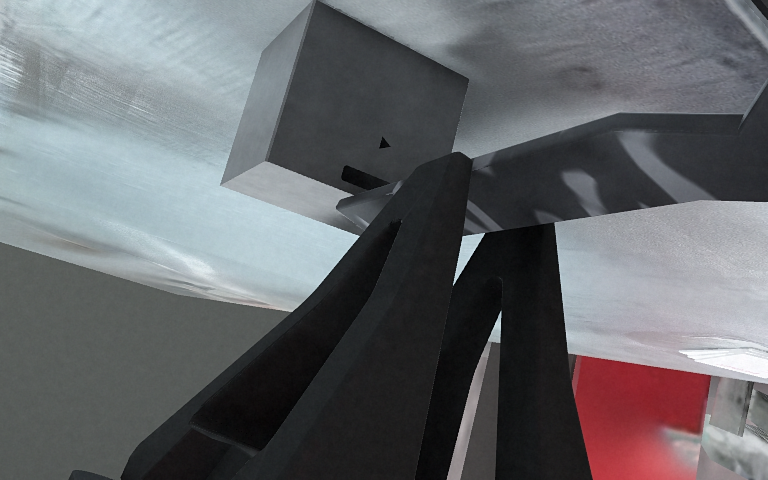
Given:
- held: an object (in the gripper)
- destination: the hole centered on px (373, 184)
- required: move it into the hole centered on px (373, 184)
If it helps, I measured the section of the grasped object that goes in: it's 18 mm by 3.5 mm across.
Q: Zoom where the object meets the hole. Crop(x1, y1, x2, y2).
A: crop(210, 50, 560, 400)
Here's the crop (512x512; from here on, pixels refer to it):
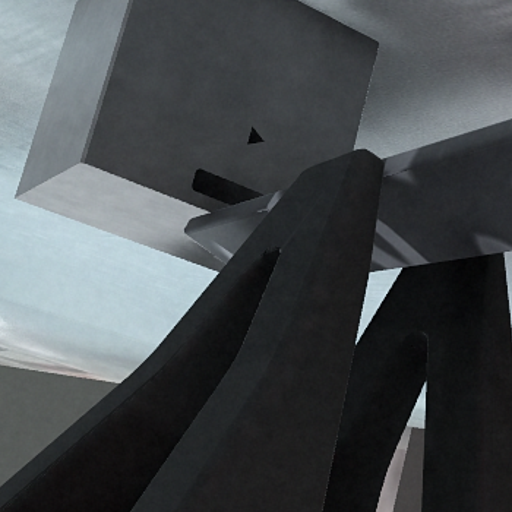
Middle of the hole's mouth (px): (238, 196)
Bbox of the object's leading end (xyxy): [181, 216, 270, 290]

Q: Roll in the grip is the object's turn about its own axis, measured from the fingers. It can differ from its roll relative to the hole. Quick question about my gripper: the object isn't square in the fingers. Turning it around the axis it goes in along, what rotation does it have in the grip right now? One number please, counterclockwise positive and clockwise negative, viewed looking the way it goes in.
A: -6°

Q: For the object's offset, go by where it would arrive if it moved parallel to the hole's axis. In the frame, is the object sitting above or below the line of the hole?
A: Below

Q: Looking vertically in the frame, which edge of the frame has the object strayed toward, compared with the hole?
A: The bottom edge

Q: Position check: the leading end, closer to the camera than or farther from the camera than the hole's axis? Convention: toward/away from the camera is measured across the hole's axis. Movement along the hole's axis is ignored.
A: Closer

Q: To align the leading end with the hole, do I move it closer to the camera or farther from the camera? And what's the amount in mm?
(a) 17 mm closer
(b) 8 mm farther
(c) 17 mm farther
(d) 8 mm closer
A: b
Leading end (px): (227, 254)

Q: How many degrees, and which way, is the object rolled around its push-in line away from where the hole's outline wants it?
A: 16° clockwise.

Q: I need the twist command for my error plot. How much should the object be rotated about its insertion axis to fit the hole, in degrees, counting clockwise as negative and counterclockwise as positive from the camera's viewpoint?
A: 16°
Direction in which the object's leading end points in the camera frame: [-0.46, 0.08, 0.88]
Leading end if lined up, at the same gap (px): (253, 192)
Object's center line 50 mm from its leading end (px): (396, 215)

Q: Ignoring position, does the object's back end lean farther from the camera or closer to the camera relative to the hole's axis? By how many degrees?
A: 0°

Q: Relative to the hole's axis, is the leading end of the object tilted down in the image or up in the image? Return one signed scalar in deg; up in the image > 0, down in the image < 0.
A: -1

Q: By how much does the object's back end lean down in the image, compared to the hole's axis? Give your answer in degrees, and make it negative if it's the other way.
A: -1
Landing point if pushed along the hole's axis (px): (213, 256)
